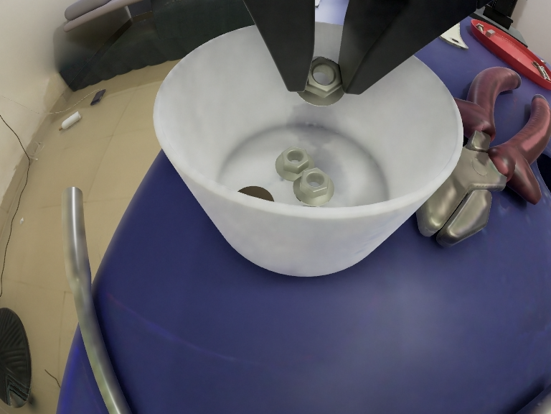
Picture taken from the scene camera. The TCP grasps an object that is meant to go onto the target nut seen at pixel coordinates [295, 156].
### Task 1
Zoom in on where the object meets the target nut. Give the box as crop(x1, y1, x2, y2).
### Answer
crop(230, 60, 410, 240)
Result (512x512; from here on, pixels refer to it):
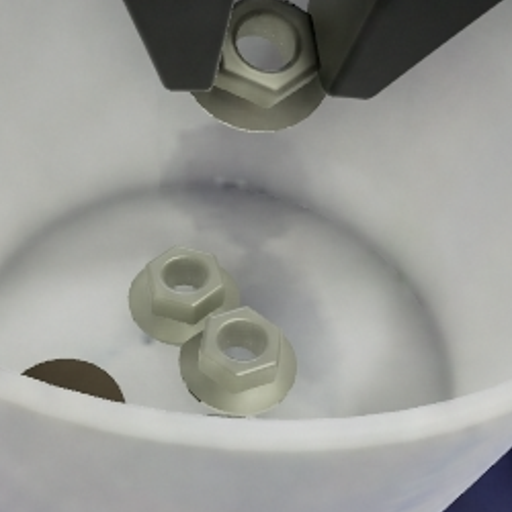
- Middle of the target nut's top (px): (185, 273)
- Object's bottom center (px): (255, 61)
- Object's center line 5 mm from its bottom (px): (265, 42)
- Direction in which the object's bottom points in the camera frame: [-0.02, -0.15, 0.99]

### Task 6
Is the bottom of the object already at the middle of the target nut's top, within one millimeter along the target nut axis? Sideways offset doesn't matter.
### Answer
No
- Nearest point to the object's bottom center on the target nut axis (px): (191, 67)
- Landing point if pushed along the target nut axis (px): (233, 265)

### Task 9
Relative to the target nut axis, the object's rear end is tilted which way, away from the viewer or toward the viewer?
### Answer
Toward

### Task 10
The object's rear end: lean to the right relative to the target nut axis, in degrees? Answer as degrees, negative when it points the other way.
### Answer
7

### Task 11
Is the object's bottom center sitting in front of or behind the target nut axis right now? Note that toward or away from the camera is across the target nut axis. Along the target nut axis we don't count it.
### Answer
Behind
